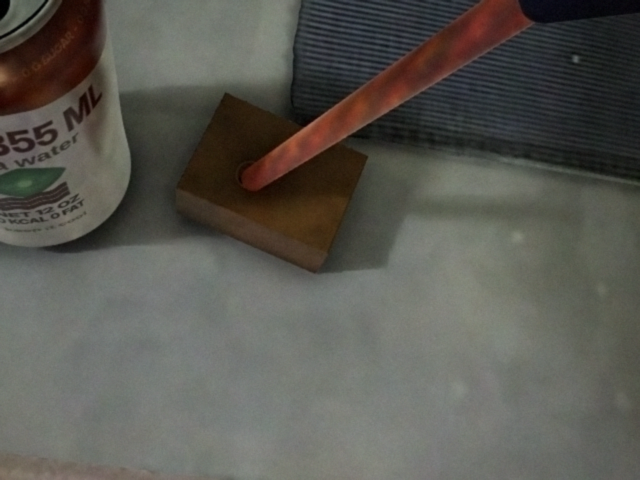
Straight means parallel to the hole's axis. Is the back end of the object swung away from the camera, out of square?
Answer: No

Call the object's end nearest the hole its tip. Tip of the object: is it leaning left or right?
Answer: Left.

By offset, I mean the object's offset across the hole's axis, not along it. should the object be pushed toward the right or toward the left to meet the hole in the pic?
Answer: toward the left

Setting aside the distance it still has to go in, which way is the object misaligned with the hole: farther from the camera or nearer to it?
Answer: Nearer

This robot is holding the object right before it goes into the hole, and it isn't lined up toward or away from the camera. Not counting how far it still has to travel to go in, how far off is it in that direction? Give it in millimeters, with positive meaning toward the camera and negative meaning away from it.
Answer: +2.5 mm

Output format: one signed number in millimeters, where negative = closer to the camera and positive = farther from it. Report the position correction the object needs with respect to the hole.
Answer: 2.5
